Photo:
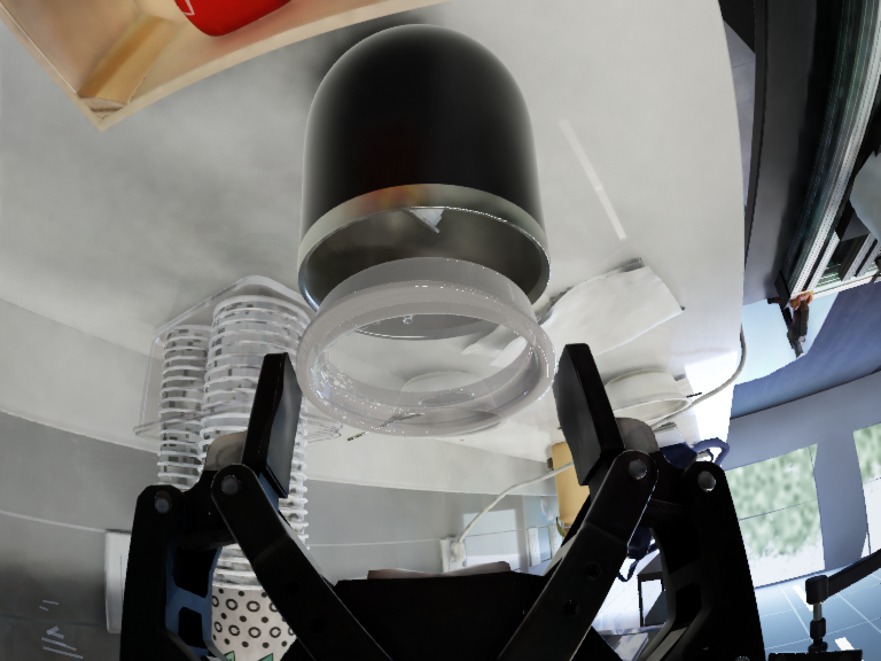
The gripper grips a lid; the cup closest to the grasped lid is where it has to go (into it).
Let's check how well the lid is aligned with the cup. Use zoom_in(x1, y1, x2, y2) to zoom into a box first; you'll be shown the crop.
zoom_in(140, 90, 640, 590)
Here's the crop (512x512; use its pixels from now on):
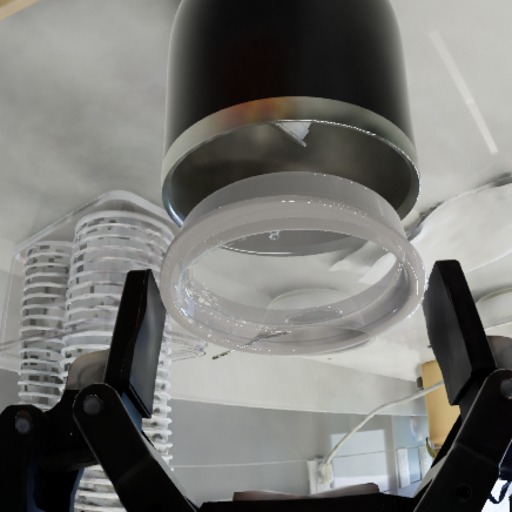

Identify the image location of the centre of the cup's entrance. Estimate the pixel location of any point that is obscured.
[291, 204]

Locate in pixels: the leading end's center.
[293, 254]

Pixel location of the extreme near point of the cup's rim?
[288, 123]

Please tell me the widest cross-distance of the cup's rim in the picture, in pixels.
246

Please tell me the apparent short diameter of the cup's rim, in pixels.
130

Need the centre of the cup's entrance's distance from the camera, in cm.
14.1 cm

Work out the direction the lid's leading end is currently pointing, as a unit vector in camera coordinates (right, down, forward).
[-0.06, -0.79, 0.61]

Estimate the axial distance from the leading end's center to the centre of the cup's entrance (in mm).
11.3

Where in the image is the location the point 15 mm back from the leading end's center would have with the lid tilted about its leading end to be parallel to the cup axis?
[295, 299]

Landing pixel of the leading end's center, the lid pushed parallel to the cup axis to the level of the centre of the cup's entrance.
[291, 222]

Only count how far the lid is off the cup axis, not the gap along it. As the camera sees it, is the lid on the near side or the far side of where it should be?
the far side

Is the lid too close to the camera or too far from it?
Too far

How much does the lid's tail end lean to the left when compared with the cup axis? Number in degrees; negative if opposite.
0

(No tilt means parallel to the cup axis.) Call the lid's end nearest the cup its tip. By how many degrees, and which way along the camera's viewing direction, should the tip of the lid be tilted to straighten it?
12° toward the camera

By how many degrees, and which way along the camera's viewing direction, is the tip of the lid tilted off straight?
12° away from the camera
